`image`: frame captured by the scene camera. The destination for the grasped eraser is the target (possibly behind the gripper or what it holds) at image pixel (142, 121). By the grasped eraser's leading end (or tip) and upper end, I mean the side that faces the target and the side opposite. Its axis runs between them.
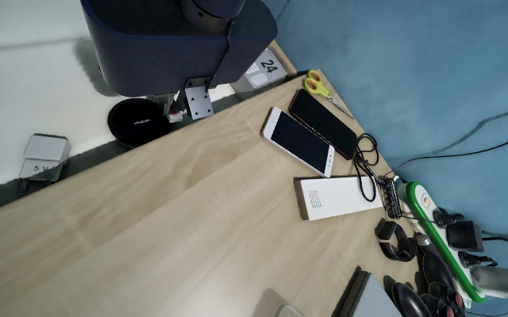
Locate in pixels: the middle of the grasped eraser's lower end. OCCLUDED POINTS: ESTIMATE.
[170, 111]
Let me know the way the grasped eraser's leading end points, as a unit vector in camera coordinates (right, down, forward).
[-0.47, 0.38, 0.80]
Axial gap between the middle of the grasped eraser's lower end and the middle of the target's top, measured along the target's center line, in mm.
Unclear from this far: probably 11 to 47 mm. A closer look would help.
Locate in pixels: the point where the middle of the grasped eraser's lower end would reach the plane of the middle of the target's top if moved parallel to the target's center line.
[169, 117]
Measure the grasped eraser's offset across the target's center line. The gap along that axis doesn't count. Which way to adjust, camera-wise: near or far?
Near.
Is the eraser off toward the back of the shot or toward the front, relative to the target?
Toward the back
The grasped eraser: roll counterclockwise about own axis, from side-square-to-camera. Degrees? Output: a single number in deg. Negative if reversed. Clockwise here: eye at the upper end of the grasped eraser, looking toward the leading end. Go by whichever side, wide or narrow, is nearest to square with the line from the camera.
29
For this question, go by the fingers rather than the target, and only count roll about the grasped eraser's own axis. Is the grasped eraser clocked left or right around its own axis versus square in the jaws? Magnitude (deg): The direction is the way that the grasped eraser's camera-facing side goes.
Left, 3°
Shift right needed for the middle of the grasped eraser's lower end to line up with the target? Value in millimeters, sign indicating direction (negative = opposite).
-39.7
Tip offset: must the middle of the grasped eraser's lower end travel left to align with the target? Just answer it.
Yes
